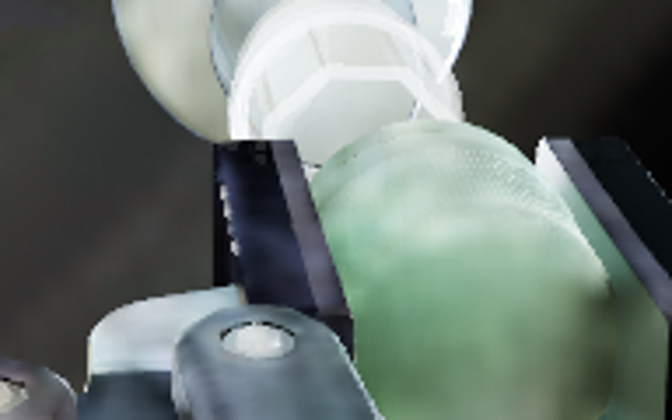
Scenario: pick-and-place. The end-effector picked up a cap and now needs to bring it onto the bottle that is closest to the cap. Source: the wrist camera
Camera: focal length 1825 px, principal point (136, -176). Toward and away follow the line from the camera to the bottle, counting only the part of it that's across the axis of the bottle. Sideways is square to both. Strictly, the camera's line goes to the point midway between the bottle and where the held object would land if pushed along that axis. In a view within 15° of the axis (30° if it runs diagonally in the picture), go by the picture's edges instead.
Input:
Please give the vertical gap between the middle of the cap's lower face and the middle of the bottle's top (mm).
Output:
14.8 mm
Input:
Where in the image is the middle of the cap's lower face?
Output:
(422, 248)
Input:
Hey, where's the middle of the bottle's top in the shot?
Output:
(360, 160)
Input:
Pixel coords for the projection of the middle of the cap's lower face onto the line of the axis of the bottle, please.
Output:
(382, 218)
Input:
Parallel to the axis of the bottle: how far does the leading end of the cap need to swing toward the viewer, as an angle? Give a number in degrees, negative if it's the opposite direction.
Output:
-3
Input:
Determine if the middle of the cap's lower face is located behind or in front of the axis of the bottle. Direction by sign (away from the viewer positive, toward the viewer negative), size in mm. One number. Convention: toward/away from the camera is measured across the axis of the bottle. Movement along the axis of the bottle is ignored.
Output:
4.1
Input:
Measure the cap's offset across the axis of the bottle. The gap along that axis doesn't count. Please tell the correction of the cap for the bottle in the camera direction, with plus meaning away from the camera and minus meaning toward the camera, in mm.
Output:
-4.1 mm
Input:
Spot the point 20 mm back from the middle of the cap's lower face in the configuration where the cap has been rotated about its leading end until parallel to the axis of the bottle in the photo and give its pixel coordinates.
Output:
(465, 349)
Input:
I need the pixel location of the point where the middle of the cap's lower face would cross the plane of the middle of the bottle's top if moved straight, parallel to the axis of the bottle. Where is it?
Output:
(396, 188)
